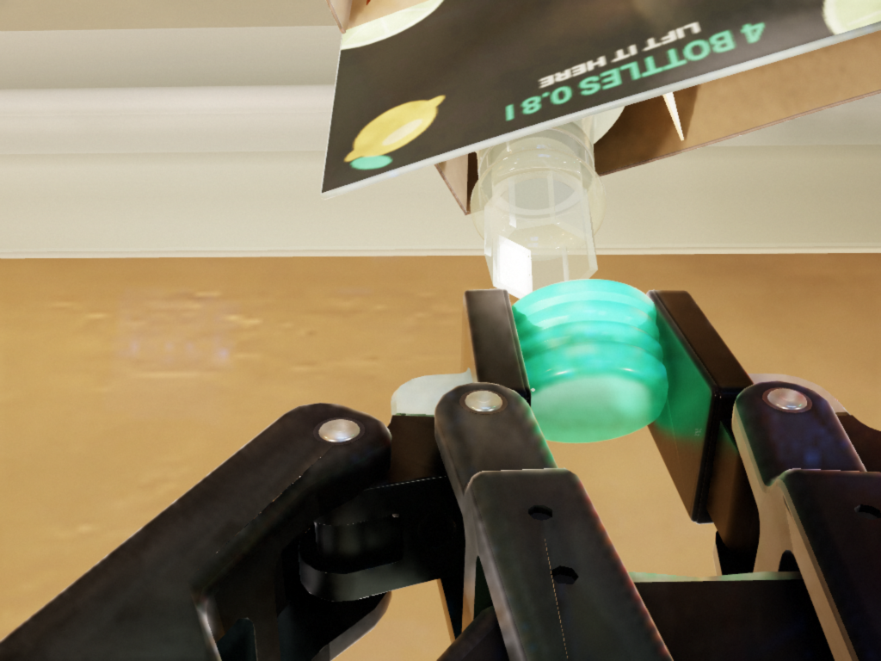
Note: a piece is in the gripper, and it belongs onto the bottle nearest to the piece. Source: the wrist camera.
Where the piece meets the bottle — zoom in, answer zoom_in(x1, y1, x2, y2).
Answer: zoom_in(460, 100, 780, 420)
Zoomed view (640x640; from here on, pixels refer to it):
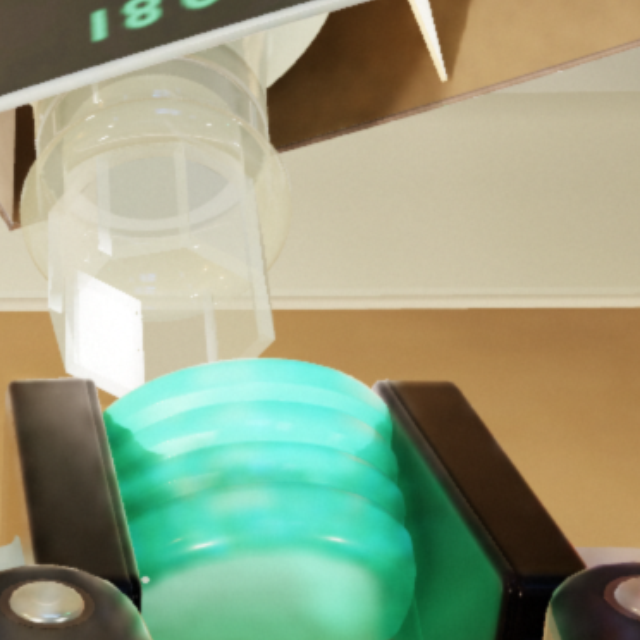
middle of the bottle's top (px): [162, 323]
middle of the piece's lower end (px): [235, 441]
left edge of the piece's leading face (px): [78, 456]
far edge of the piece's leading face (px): [237, 518]
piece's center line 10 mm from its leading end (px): [247, 546]
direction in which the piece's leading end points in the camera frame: [-0.03, -0.85, 0.53]
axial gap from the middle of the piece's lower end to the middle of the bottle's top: 17.3 mm
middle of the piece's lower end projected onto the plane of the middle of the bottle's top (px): [222, 303]
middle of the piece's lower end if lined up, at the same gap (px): [170, 461]
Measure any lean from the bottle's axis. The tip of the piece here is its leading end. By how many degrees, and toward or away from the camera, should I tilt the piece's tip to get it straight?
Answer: 13 degrees, away from the camera.
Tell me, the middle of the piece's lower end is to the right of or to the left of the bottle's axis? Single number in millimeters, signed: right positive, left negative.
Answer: 5.4
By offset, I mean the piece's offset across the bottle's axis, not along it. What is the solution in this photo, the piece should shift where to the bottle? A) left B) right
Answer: A
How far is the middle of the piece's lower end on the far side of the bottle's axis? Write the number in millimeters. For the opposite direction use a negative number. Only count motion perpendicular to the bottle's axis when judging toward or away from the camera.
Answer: -1.8
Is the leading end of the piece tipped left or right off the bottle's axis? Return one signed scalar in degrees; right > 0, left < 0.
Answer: -2
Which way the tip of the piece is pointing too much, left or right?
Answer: It points too much to the left.
